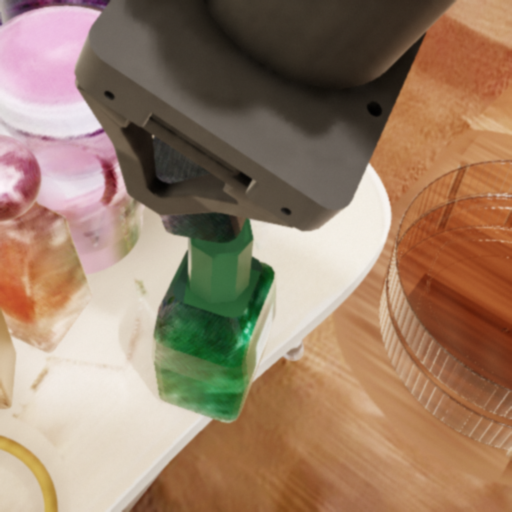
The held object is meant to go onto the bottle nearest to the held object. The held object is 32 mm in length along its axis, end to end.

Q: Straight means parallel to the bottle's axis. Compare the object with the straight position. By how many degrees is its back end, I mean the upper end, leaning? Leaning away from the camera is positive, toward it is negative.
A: -2°

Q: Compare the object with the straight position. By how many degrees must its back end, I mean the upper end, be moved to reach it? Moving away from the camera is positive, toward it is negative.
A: +2°

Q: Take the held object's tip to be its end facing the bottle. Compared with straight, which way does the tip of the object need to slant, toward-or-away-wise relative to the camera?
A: Toward the camera

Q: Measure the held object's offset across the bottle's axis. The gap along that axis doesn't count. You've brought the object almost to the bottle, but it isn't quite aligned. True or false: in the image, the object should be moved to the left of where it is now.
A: False

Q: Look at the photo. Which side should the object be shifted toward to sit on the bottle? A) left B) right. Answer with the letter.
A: B

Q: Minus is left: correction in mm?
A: 4.0 mm

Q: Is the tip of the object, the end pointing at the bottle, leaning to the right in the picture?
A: Yes

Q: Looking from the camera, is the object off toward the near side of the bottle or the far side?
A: Far side
